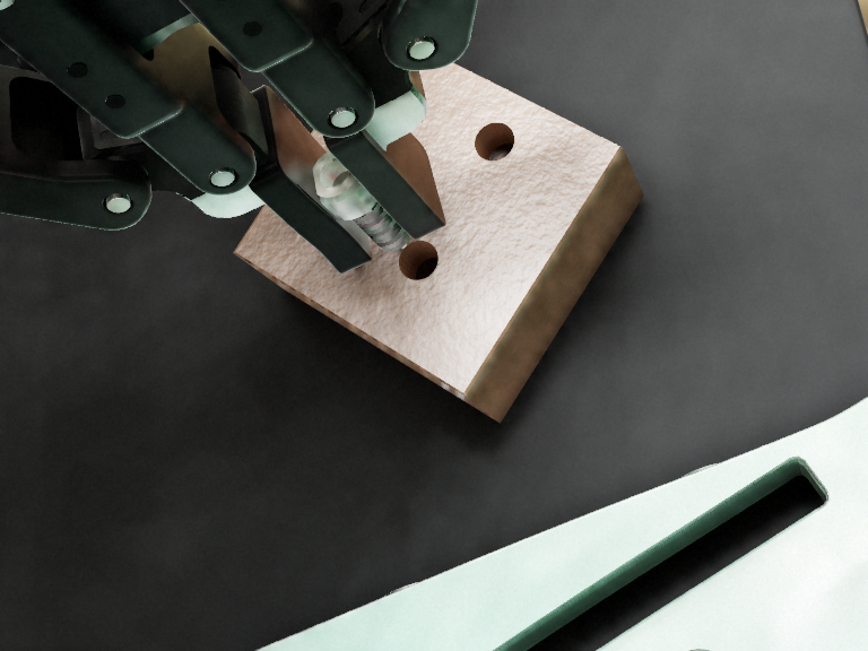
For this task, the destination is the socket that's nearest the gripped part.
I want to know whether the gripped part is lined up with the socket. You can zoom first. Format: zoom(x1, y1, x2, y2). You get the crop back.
zoom(290, 160, 440, 310)
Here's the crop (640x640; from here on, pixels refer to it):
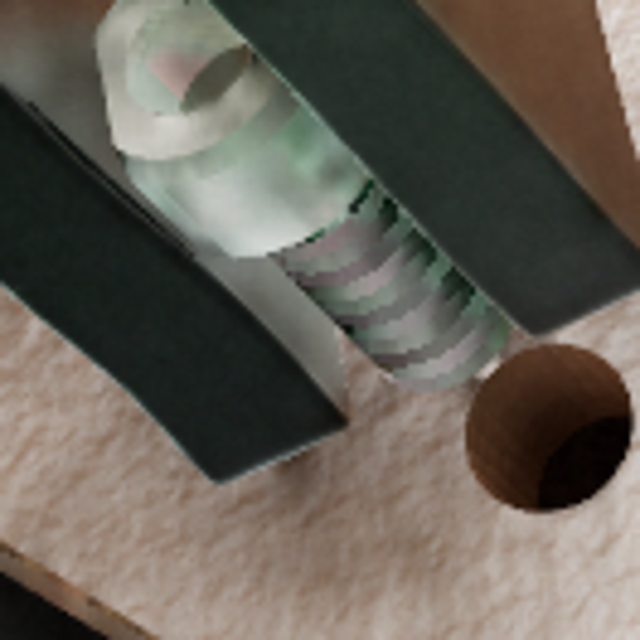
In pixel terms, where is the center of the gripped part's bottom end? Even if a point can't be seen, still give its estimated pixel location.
(444, 320)
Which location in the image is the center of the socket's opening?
(549, 428)
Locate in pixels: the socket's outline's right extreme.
(634, 419)
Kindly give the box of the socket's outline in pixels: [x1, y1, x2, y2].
[464, 343, 634, 513]
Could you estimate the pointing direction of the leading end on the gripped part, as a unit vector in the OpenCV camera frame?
[0.43, 0.42, 0.80]
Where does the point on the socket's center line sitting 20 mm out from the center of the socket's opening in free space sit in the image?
(415, 294)
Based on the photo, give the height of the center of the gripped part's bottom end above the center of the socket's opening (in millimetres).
11.1 mm
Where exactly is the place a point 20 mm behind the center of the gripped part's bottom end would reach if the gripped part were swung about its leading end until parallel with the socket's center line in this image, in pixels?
(298, 174)
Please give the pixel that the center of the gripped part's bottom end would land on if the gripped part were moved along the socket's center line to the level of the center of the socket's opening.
(517, 393)
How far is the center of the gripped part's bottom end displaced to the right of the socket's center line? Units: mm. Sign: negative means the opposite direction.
-1.6
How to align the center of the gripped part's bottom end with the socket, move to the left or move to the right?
Right
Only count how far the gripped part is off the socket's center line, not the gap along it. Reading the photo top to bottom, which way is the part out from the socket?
Toward the top
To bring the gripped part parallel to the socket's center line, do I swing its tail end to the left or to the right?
Right
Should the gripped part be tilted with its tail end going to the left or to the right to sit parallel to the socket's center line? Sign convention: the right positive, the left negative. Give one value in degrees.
8
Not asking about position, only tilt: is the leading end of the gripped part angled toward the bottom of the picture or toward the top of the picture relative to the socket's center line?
Down
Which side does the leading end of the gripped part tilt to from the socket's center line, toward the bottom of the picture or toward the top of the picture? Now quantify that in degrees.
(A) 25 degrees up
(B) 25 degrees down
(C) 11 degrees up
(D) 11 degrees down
D
